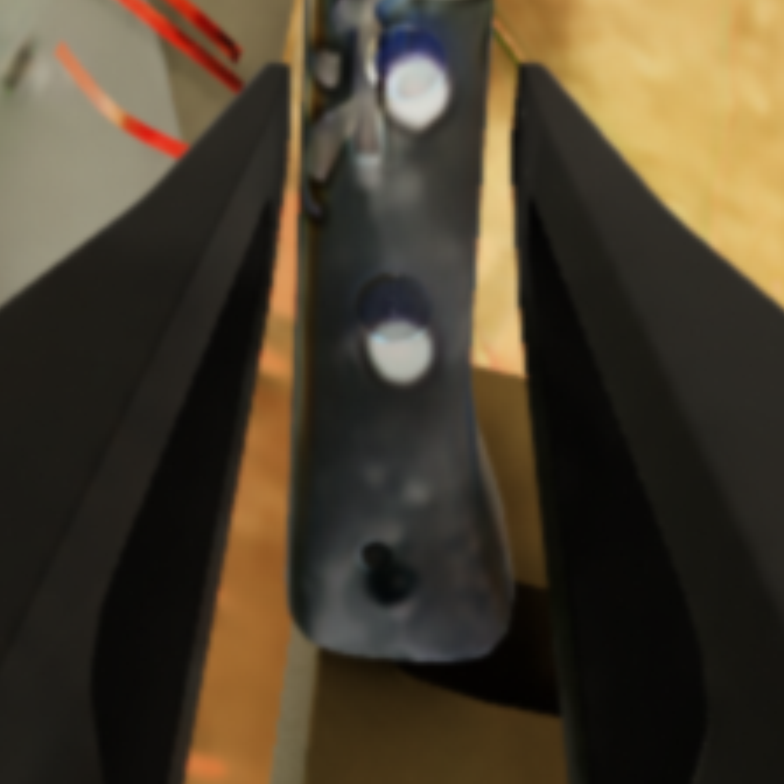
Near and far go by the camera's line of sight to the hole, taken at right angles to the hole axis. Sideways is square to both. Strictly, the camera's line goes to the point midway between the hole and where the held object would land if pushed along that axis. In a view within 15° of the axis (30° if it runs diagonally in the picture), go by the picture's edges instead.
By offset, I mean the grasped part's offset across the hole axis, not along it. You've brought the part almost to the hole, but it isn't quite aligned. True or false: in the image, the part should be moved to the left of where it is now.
False
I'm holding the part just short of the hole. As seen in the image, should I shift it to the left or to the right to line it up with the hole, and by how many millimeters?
To the right, 15.9 mm
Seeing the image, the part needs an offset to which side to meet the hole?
The right
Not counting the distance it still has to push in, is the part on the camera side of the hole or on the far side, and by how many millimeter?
On the camera side, 7.8 mm.
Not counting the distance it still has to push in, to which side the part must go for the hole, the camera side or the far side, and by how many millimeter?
To the far side, 7.8 mm.
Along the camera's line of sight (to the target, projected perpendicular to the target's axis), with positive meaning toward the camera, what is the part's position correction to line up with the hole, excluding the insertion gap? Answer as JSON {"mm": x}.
{"mm": -7.8}
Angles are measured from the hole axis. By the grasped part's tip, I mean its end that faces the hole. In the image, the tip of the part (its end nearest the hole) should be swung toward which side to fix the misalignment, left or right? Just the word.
left
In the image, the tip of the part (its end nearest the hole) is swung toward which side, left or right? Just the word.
right
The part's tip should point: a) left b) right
a
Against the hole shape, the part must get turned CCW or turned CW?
CW
